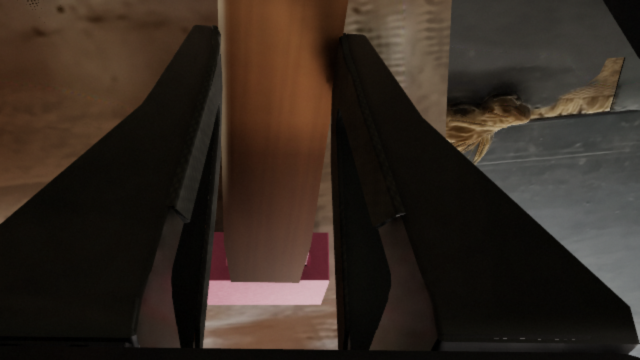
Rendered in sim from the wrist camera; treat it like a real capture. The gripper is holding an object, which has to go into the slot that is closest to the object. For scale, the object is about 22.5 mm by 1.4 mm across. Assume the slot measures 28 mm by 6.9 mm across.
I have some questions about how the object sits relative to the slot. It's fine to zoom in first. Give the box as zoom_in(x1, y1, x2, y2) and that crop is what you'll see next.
zoom_in(140, 30, 470, 360)
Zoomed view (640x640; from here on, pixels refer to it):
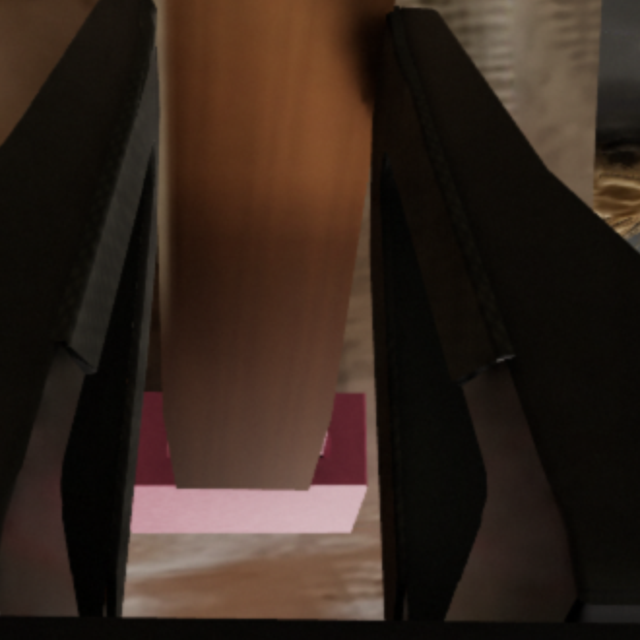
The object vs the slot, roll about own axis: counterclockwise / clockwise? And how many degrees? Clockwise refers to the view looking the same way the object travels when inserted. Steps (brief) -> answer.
Across its leading end, its midline runs from (175, 484) to (309, 486)
Matched to the slot, that would run from (175, 484) to (309, 486)
So it's rolled about 0°
Answer: 0 degrees
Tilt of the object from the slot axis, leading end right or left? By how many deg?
Left, 2 degrees
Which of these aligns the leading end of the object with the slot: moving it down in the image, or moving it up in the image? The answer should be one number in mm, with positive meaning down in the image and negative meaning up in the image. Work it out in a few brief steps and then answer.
Leading end at (242, 485), slot at (249, 438)
Gap along the axis ≈ 33.3 mm
Pushed straight in, it lands at (243, 528)
Its miss has a component of 90.3 px down in the image
Scale that way ≈ 5.82 px/mm
Offset = 90.3 / 5.82 = 15.5 mm
Answer: -15.5
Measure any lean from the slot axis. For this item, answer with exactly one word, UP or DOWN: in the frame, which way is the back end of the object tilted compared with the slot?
UP
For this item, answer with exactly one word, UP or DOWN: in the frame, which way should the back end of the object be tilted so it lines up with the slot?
DOWN
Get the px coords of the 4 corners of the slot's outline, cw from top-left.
(167, 418), (330, 418), (330, 457), (166, 457)
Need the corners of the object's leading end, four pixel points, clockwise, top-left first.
(175, 480), (309, 482), (309, 490), (175, 488)
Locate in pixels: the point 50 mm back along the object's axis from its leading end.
(256, 271)
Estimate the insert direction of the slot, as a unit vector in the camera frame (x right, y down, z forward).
[-0.07, 0.35, 0.94]
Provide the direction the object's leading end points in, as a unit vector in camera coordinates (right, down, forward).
[-0.09, 0.61, 0.79]
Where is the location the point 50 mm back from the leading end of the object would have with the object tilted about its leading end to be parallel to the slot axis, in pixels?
(240, 388)
